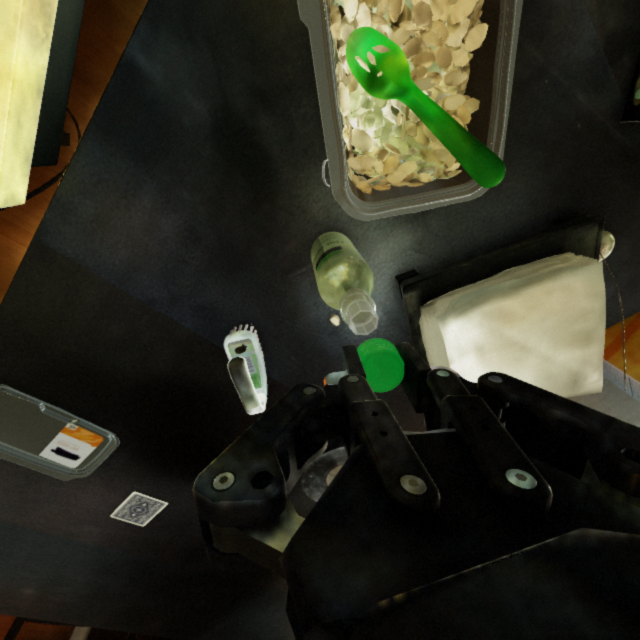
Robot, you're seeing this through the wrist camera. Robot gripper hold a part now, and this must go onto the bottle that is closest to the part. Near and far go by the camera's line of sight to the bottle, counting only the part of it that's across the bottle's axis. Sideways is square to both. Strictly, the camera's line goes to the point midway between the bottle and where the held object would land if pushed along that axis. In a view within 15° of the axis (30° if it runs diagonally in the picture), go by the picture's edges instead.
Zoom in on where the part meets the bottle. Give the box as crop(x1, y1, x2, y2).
crop(290, 270, 430, 410)
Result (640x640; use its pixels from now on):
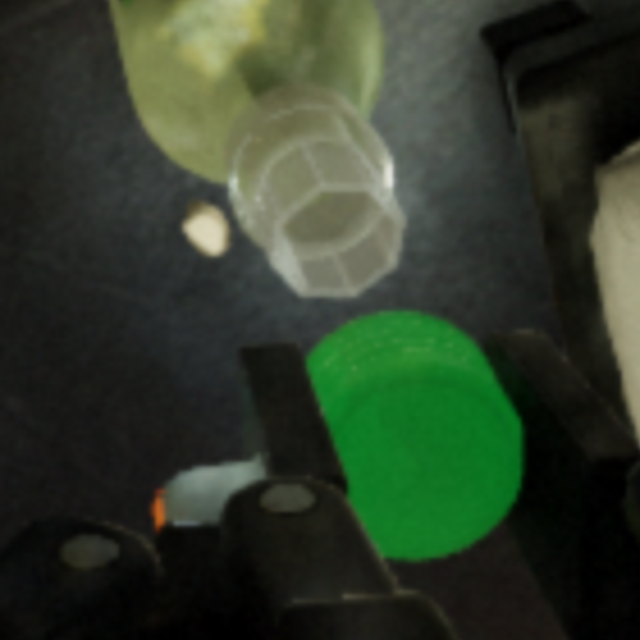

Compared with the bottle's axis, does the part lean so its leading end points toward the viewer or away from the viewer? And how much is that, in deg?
12° away

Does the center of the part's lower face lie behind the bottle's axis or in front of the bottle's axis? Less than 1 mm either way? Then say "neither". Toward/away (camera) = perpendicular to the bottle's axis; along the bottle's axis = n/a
behind

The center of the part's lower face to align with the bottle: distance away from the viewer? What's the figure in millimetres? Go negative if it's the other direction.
-4.2

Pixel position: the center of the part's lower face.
[389, 400]

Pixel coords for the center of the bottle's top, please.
[337, 241]

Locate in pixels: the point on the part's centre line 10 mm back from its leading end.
[405, 436]

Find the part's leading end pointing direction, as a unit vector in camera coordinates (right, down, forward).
[-0.01, -0.31, 0.95]

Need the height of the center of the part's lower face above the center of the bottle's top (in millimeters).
31.7

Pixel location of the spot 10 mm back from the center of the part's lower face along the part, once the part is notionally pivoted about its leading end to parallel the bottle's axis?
[411, 450]

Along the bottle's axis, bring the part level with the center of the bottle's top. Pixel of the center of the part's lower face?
[333, 270]

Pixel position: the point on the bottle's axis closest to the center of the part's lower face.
[396, 368]
